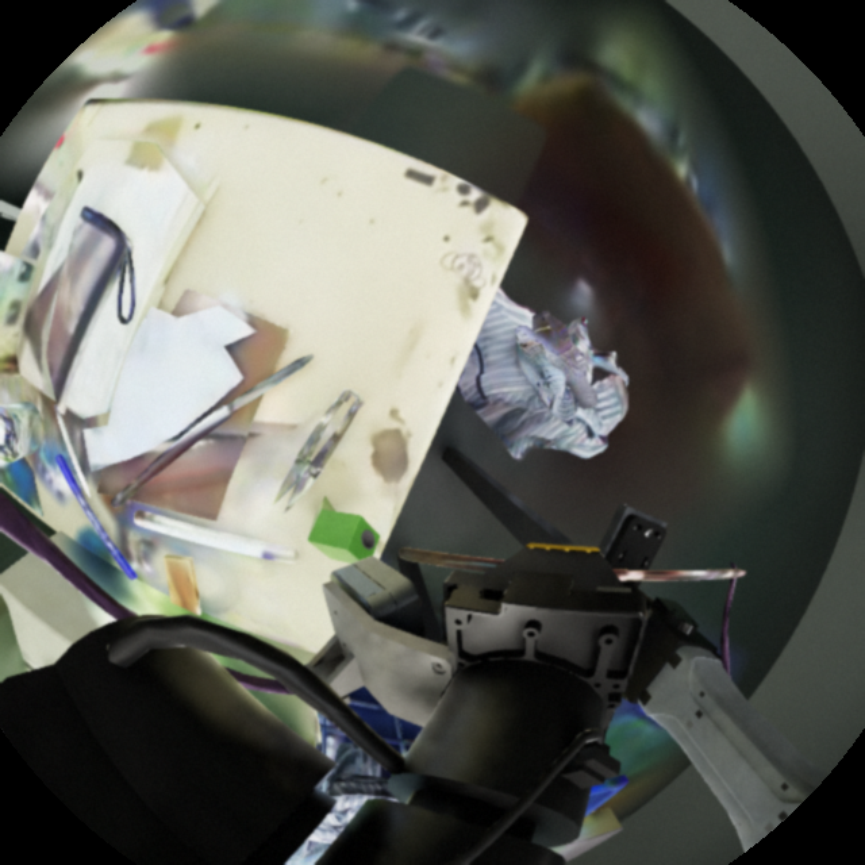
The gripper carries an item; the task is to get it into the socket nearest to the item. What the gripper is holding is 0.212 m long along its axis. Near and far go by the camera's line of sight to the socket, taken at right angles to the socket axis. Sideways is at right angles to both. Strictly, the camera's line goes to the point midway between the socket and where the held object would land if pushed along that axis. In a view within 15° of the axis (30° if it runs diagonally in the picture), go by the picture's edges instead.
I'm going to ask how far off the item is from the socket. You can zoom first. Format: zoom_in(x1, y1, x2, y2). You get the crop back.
zoom_in(360, 460, 530, 630)
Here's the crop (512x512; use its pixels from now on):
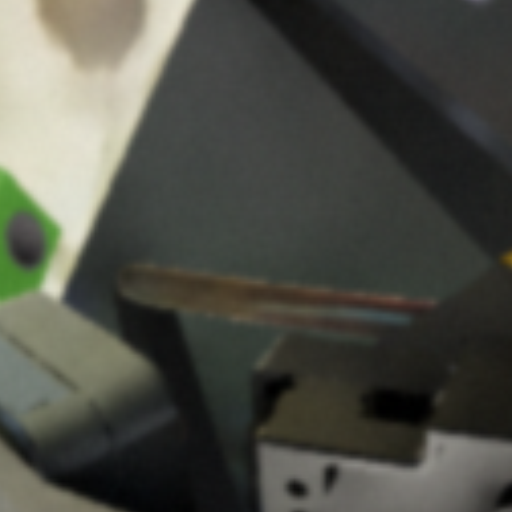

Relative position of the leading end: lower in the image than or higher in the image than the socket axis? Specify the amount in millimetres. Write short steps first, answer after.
Leading end at (126, 281), socket at (26, 241)
Gap along the axis ≈ 28.4 mm
Pushed straight in, it lands at (18, 262)
Its miss has a component of 22.0 px down in the image
Scale that way ≈ 4.27 px/mm
Offset = 22.0 / 4.27 = 5.2 mm
Answer: Lower, 5.2 mm
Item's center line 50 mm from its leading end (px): (346, 314)
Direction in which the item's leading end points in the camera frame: [-0.91, 0.00, 0.42]
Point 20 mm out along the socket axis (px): (100, 254)
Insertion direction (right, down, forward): [-0.91, 0.00, 0.41]
